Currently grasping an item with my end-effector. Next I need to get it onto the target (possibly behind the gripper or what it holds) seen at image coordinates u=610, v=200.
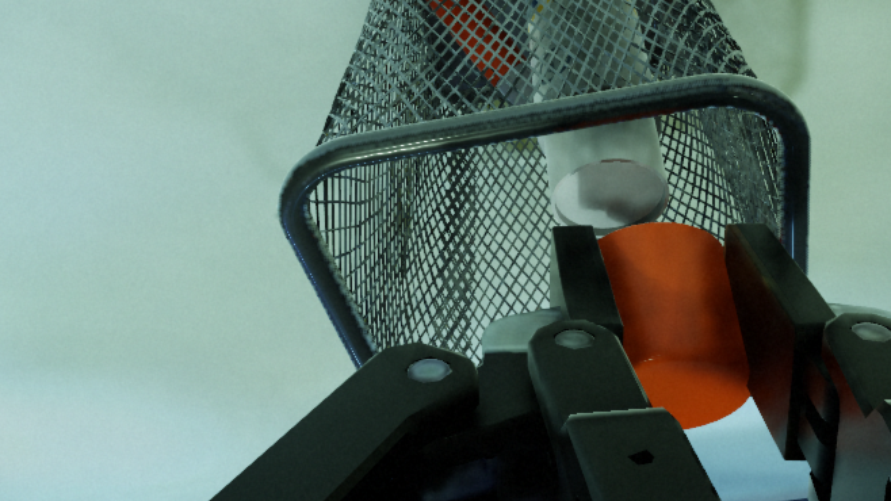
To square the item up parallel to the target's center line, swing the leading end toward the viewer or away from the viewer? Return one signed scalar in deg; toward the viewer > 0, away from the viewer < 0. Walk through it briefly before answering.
Leading end at [650, 266]
20 mm back along its center line: [667, 367]
If it were straight, that would be at [668, 363]
The difference has a component of 4.4 px away from the viewer
At about 3.33 px/mm, that's 4.4 / 3.33 = 1.3 mm
Its back end leans asin(1.3 / 20) = 4° that way, so its leading end points toward the viewer
Answer: -4

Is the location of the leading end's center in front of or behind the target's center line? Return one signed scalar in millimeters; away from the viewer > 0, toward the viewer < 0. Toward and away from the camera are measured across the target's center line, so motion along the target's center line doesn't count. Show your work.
Leading end at [650, 266], target at [610, 200]
Gap along the axis ≈ 19.9 mm
Pushed straight on, it lands at [634, 185]
Its miss has a component of 11.1 px toward the viewer
Scale that way ≈ 3.41 px/mm
Offset = 11.1 / 3.41 = 3.3 mm
Answer: -3.3

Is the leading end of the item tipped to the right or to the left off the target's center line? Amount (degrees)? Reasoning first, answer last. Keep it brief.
Leading end at [650, 266]
20 mm back along its center line: [667, 367]
If it were straight, that would be at [668, 363]
The difference has a component of 1.4 px to the left
At about 6.11 px/mm, that's 1.4 / 6.11 = 0.2 mm
Its back end leans asin(0.2 / 20) = 1° that way, so its leading end points to the right
Answer: 1° right

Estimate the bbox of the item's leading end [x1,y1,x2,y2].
[574, 221, 726, 307]

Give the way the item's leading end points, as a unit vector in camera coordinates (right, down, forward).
[-0.04, -0.72, 0.70]

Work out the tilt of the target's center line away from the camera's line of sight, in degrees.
49

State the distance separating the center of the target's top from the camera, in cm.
19.4 cm
